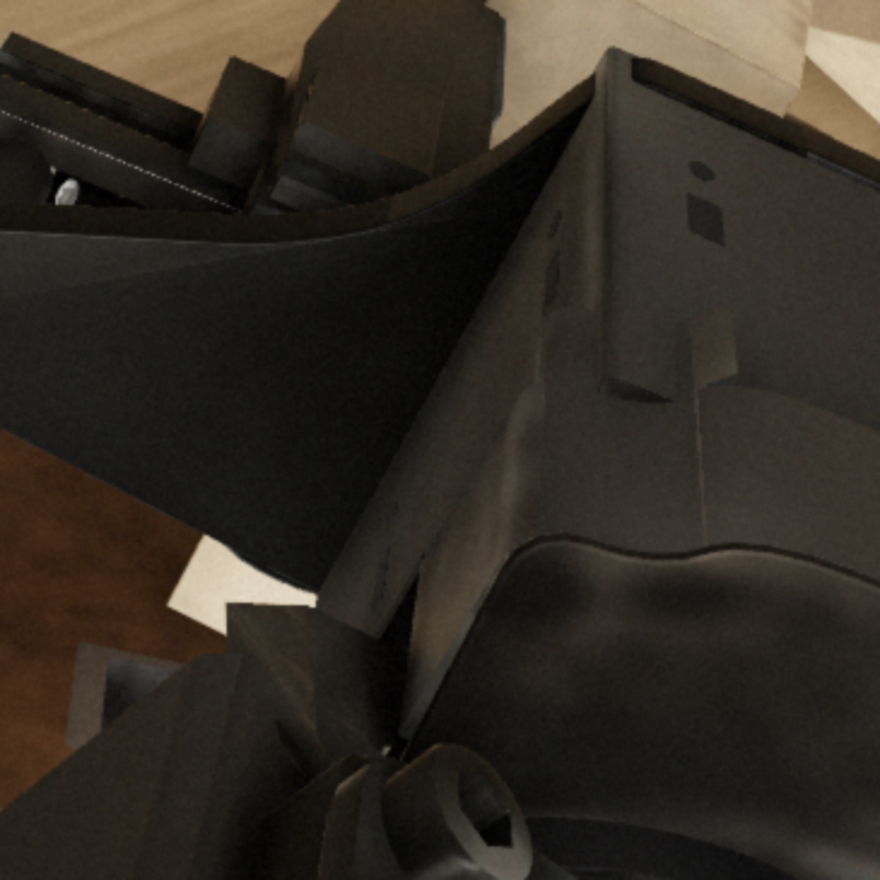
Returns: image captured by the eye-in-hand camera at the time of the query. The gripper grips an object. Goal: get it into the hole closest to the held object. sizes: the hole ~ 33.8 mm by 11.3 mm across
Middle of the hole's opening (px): [249, 729]
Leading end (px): [288, 657]
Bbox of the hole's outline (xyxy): [99, 656, 389, 801]
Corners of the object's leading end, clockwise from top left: [176, 586], [409, 703], [402, 728], [164, 609]
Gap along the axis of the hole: 0.0151 m
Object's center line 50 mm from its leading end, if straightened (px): [481, 322]
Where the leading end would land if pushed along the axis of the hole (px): [236, 746]
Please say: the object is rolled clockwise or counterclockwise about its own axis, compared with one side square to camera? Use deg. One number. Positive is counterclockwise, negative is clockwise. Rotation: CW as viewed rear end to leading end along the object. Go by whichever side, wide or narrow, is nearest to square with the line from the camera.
5.5
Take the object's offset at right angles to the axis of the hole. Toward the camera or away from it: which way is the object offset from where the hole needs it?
Toward
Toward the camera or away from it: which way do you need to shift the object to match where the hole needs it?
Away
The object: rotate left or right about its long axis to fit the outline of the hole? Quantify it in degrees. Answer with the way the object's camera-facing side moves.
Right, 17.6 deg
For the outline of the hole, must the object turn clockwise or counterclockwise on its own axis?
Counterclockwise
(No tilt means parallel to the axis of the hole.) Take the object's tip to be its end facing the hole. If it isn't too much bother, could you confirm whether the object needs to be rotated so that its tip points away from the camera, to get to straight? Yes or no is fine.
Yes
